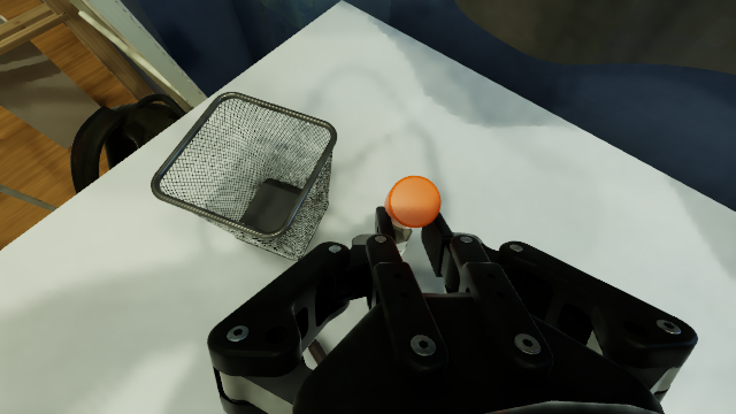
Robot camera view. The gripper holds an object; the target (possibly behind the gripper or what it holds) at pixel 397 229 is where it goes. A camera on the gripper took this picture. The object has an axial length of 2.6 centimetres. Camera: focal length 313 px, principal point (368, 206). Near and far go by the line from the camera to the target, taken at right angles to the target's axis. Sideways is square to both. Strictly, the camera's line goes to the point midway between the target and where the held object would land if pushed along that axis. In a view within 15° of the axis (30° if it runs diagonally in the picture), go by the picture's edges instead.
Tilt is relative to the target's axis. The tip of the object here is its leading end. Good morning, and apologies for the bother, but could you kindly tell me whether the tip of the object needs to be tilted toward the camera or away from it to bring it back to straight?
Toward
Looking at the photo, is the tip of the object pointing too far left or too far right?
It's pointing too far left.
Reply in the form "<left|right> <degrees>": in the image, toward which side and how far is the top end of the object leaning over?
right 7
